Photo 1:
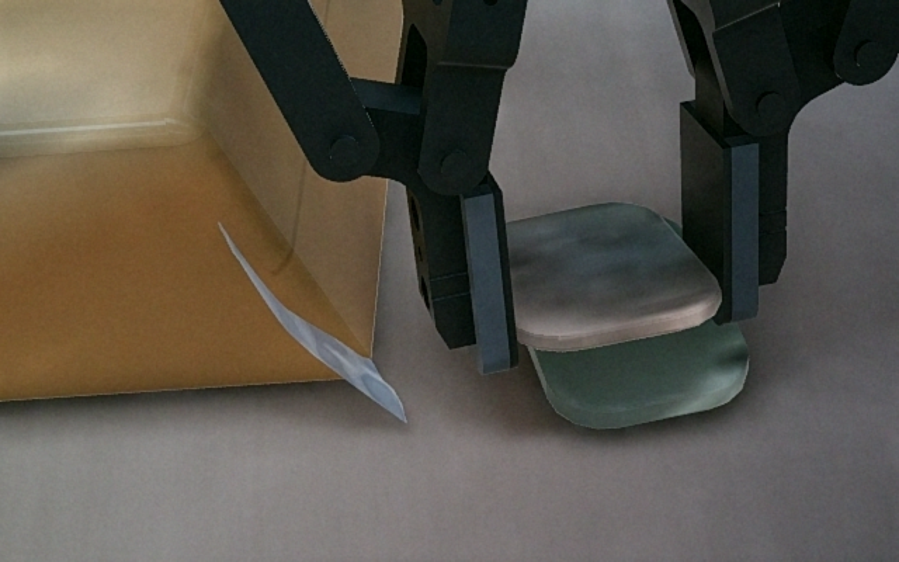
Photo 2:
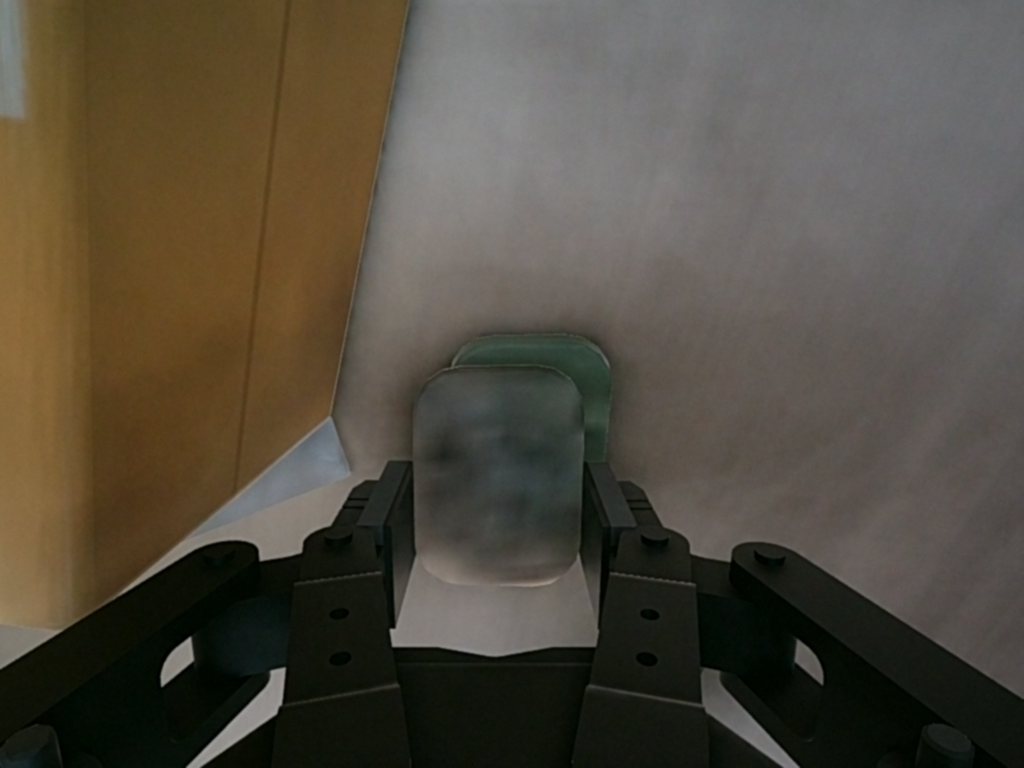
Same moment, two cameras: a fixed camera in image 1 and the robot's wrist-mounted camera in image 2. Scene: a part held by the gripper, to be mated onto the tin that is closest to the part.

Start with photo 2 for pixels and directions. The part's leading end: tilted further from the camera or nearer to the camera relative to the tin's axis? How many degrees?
17 degrees further

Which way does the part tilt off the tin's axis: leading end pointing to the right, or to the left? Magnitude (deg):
1 degree left

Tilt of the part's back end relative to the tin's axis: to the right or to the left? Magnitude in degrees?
1 degree right

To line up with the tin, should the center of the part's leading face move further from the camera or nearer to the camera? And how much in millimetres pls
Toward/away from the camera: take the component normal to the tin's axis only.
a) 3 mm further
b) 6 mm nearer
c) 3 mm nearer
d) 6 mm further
c

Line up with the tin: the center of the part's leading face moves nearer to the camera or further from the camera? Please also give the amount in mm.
3 mm nearer

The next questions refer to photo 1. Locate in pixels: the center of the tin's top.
(621, 304)

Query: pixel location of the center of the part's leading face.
(590, 281)

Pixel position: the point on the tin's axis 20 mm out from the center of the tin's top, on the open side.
(623, 227)

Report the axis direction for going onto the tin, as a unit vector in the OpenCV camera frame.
[0.05, 0.73, 0.68]

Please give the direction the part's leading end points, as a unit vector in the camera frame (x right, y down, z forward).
[0.11, 0.89, 0.43]

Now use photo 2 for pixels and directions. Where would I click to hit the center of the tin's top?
(527, 441)

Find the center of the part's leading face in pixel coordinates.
(497, 475)

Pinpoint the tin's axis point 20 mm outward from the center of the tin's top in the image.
(529, 491)

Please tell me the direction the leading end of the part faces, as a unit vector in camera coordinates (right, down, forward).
[-0.01, -0.19, 0.98]

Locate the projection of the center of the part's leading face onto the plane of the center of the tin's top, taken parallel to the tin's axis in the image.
(498, 449)

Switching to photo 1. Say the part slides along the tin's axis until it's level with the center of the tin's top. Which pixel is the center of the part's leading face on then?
(589, 320)
